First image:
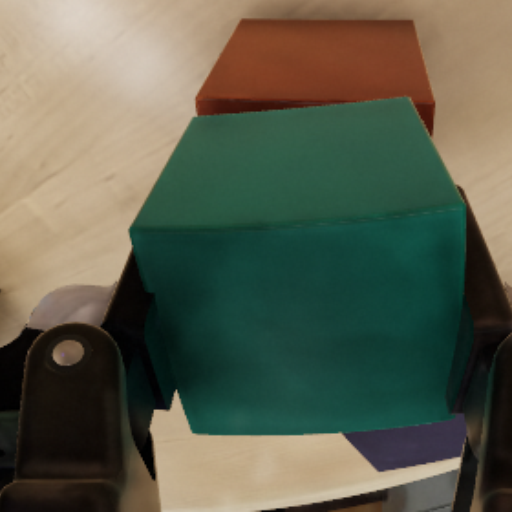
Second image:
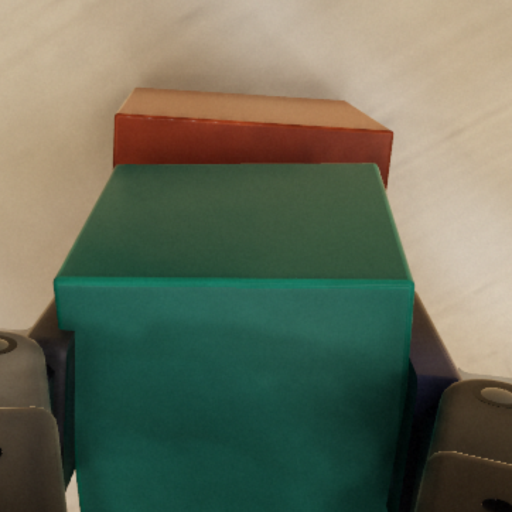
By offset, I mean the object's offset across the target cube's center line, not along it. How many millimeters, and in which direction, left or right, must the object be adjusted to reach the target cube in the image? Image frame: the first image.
0.6 mm, right
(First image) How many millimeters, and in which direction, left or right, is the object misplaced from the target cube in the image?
0.6 mm, left
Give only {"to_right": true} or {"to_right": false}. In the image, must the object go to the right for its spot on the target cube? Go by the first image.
{"to_right": true}
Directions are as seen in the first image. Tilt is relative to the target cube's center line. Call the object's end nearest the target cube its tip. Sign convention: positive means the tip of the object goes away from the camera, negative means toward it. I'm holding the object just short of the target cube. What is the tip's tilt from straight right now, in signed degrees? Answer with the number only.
9
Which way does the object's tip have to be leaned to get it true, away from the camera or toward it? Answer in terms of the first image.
Toward
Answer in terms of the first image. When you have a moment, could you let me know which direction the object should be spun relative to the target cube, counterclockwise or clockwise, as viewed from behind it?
Clockwise
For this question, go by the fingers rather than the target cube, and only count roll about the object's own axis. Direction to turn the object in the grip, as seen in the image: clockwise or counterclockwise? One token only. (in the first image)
clockwise
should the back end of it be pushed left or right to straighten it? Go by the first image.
left
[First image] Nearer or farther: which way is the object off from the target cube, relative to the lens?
Nearer
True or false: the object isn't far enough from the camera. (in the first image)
True
